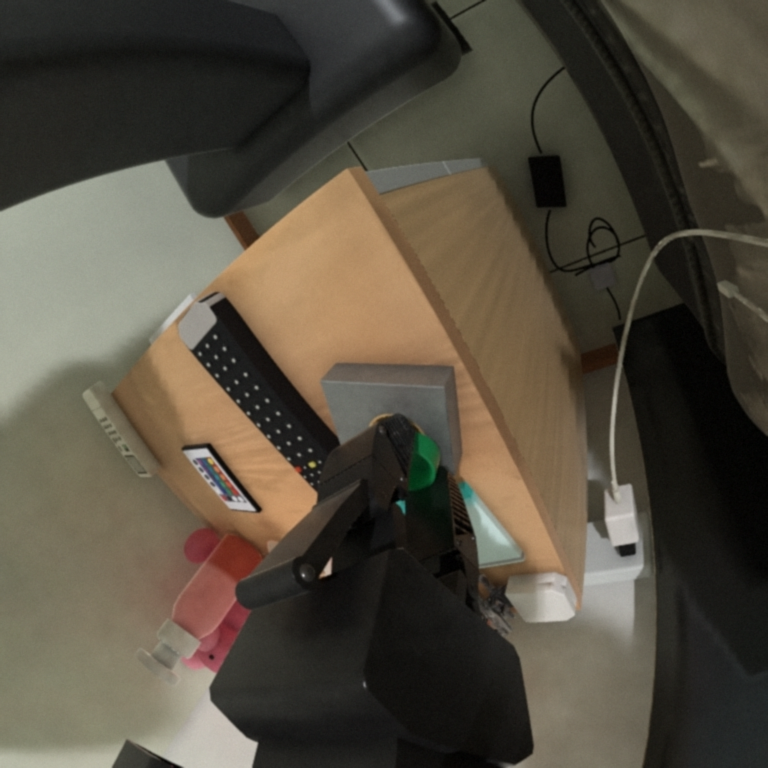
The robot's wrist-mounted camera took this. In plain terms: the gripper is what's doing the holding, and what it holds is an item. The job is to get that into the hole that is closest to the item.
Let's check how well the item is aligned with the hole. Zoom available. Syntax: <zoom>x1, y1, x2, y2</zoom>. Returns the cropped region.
<zoom>320, 370, 490, 540</zoom>
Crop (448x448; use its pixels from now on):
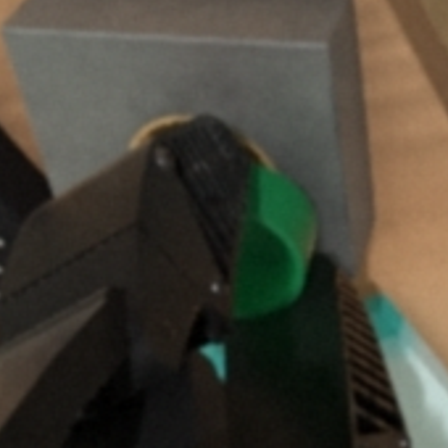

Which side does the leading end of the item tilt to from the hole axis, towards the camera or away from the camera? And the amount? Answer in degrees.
away, 5 degrees

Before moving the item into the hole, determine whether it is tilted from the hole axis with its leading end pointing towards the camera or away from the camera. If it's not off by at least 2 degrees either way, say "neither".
away

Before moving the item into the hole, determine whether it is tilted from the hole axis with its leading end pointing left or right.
left
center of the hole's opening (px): (204, 182)
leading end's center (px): (245, 214)
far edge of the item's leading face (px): (221, 260)
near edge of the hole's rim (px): (228, 132)
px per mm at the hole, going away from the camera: 3.2
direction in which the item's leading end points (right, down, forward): [0.28, -0.50, 0.82]
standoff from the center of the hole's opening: 5 mm
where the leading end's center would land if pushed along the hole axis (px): (252, 199)
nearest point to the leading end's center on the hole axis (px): (196, 197)
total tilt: 6 degrees
